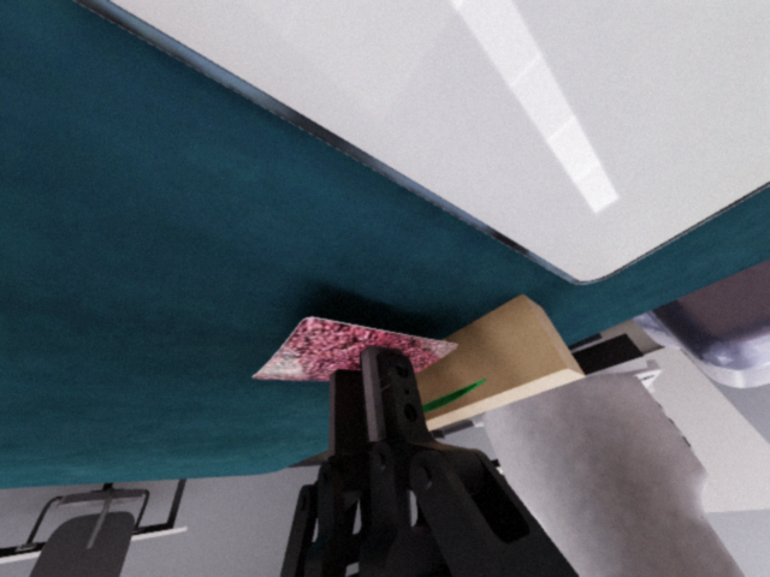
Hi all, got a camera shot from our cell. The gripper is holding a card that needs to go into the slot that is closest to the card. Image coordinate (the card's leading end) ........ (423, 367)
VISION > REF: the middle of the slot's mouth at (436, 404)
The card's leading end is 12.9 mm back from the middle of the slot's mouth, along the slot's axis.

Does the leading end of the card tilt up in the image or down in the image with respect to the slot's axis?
up

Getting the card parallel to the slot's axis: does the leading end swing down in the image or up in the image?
down
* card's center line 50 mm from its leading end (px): (353, 361)
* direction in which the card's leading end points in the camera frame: [0.76, 0.24, 0.60]
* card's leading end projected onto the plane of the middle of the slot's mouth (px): (437, 370)
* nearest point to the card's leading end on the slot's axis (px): (421, 402)
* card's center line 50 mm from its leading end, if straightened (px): (355, 350)
